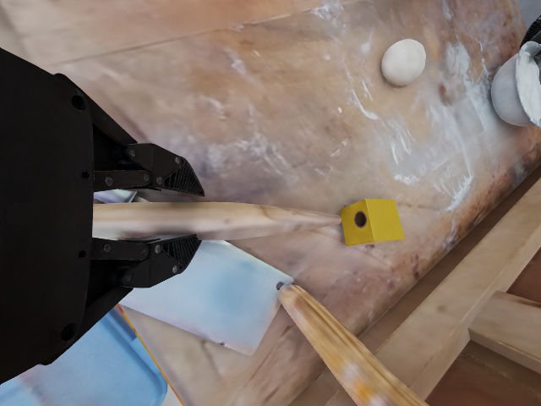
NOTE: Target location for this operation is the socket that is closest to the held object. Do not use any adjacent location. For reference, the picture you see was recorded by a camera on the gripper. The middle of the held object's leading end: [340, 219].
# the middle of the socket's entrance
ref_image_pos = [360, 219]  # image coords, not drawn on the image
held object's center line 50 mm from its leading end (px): [298, 220]
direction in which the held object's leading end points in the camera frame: [0.93, 0.02, 0.37]
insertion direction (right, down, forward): [0.93, 0.01, 0.37]
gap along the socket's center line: 28.9 mm
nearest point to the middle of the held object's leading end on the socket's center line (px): [339, 219]
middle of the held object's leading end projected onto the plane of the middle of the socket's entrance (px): [361, 219]
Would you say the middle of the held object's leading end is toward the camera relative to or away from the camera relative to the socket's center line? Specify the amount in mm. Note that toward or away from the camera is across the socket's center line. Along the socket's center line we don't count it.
toward, 1.7 mm
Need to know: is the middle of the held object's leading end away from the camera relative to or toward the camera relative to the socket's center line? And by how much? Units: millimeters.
toward, 1.7 mm
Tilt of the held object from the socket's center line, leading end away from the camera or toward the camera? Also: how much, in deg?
away, 0.3°
